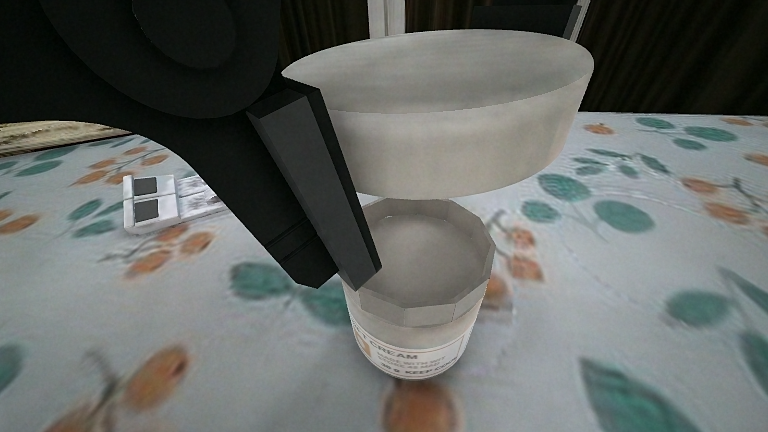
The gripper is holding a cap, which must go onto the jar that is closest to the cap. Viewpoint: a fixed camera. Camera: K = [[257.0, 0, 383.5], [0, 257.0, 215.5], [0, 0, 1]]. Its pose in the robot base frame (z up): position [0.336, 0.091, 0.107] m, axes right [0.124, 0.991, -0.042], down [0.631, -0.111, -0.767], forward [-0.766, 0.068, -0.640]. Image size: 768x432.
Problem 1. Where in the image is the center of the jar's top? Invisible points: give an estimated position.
(413, 237)

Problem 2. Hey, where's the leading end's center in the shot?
(421, 121)

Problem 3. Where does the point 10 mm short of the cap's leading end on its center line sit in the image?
(421, 71)

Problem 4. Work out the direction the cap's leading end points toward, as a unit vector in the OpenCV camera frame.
[0.09, 0.73, 0.67]

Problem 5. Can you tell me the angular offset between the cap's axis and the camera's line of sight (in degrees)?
67 degrees

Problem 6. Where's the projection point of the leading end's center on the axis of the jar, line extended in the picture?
(418, 121)

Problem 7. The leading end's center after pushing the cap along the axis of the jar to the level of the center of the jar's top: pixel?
(415, 238)

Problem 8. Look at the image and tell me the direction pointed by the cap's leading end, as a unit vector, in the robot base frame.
[-0.04, 0.05, -1.00]

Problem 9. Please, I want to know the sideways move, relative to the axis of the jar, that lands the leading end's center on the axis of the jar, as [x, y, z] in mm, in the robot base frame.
[-0.5, -0.5, 0.0]

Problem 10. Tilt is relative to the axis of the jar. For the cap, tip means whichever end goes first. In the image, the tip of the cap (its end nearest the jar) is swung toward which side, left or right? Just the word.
right

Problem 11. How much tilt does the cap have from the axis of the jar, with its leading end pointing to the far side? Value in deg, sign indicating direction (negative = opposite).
3

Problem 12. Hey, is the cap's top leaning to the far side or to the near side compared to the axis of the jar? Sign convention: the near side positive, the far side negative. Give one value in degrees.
3

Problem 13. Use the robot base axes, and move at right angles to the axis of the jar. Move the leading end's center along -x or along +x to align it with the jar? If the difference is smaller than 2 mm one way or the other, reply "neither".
neither
